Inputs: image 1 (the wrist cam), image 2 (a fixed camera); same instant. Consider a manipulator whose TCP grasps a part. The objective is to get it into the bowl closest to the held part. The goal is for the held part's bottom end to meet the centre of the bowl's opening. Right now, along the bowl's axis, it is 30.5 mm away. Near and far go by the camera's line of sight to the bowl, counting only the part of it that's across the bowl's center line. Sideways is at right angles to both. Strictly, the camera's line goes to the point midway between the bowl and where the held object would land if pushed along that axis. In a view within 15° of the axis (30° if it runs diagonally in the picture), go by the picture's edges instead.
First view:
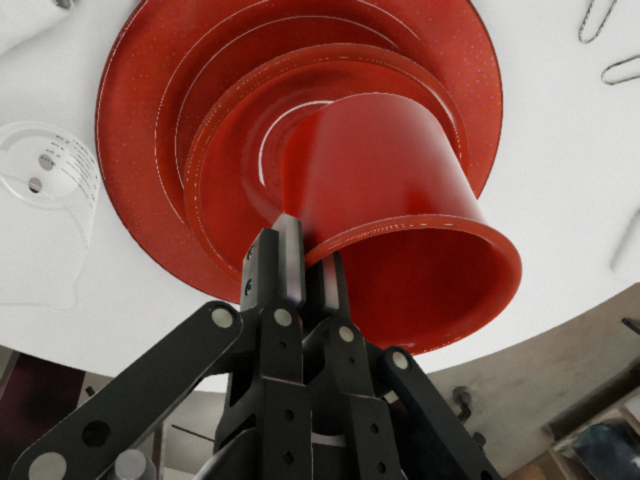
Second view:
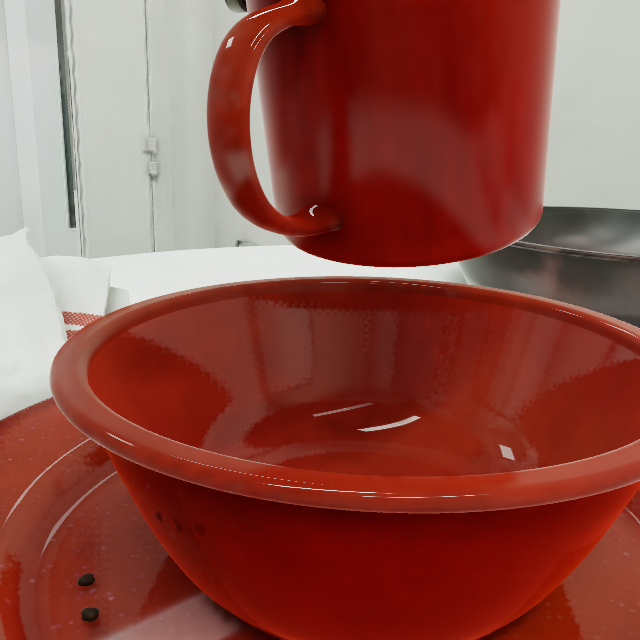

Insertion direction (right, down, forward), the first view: [-0.20, -0.57, 0.80]
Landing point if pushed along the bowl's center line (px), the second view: (400, 311)
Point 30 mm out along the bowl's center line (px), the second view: (377, 232)
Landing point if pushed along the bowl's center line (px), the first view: (347, 138)
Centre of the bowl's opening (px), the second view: (371, 341)
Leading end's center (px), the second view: (406, 215)

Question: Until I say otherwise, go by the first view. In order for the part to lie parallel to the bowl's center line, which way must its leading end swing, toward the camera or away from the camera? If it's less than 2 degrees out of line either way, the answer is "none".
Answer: Away

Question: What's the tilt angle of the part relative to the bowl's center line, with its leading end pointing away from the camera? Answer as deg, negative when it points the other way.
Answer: -10
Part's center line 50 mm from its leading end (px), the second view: (401, 43)

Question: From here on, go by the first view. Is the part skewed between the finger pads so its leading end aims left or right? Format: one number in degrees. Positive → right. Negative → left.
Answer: -2
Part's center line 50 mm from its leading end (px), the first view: (382, 241)
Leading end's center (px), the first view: (363, 163)

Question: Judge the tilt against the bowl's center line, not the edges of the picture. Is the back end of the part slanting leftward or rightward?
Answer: It slants leftward.

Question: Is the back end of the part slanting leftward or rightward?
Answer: It slants leftward.
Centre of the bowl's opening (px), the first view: (332, 195)
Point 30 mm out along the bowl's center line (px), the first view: (344, 223)
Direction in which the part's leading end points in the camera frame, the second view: [0.09, 0.87, 0.48]

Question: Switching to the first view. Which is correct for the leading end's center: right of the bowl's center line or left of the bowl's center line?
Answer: Right

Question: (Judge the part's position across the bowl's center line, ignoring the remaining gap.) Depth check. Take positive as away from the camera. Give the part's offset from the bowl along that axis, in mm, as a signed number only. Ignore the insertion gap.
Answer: -27.2

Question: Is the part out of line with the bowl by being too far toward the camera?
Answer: Yes

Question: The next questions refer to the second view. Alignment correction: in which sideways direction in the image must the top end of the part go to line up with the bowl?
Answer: Right
